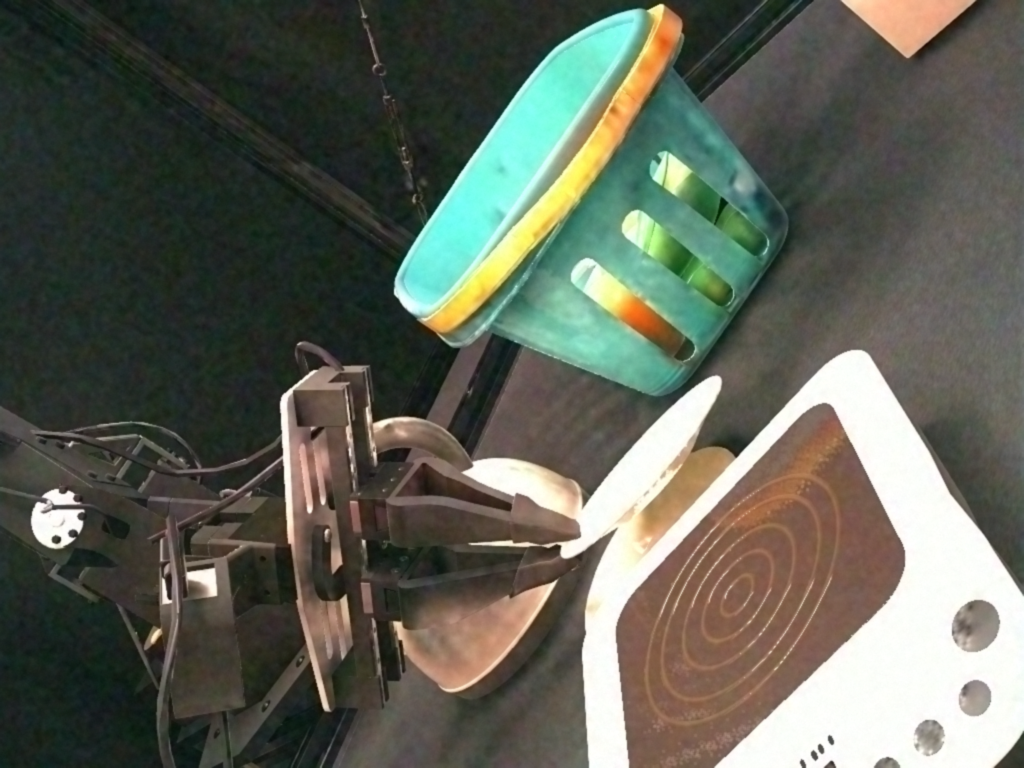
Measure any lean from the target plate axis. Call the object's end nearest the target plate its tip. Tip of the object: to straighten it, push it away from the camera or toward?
Away
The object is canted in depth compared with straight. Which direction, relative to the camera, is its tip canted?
Toward the camera
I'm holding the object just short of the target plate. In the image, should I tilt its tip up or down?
Up
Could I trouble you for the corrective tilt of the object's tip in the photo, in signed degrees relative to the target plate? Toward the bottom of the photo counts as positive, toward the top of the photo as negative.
-6.7°
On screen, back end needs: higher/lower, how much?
Lower, 6.7°
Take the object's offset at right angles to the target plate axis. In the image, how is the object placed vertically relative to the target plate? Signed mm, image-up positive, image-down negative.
+22.1 mm
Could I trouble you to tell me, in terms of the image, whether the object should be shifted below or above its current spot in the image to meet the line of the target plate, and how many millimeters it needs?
Below, 22.1 mm
